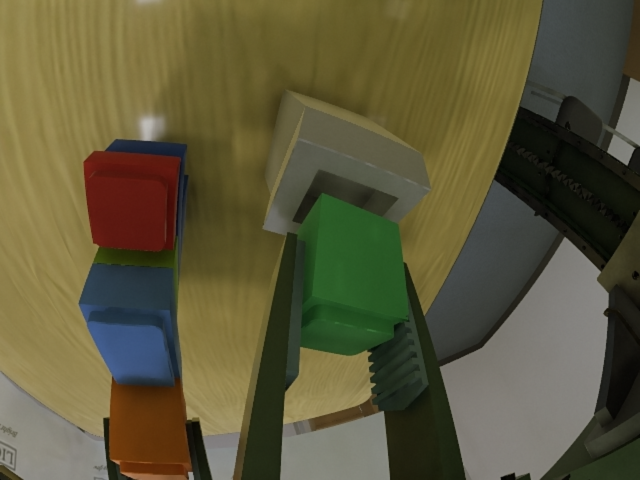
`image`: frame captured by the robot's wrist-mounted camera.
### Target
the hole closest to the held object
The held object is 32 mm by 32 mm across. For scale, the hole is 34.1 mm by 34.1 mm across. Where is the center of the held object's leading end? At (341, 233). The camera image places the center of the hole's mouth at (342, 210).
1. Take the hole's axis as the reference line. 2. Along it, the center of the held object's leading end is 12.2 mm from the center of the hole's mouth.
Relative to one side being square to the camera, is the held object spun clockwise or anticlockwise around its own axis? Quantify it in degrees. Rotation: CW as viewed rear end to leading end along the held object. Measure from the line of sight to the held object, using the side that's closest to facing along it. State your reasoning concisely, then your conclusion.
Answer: Across its leading end, its midline runs from (303, 220) to (375, 246)
Square to the camera, that would run from (300, 232) to (382, 235)
So it's rolled about 27° clockwise
Final answer: Clockwise, 27°
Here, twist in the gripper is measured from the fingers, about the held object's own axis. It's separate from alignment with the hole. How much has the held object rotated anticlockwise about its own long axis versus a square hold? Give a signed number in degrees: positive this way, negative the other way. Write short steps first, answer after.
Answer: Across its leading end, its midline runs from (303, 220) to (375, 246)
Square in the fingers, that would run from (302, 223) to (377, 244)
So it's rolled about 6° clockwise
Final answer: -6
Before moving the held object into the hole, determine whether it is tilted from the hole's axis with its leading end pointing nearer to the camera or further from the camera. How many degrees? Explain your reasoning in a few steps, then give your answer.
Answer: If it were straight, the held object would be seen about 55° from end-on
It's seen about 50° from end-on
Its rear end leans 55 - 50 = 5° nearer to the camera, so its leading end points further from the camera
Final answer: Further, 5°
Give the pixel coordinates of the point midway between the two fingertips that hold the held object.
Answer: (338, 273)
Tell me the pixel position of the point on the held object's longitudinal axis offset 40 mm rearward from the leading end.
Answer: (337, 331)
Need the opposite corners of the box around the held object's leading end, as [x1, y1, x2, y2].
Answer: [289, 192, 398, 265]
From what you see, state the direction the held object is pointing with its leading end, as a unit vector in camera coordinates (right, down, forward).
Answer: [0.07, -0.78, 0.62]
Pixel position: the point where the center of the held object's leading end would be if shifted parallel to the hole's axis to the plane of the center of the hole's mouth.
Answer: (342, 210)
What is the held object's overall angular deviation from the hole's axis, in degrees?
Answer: 5°
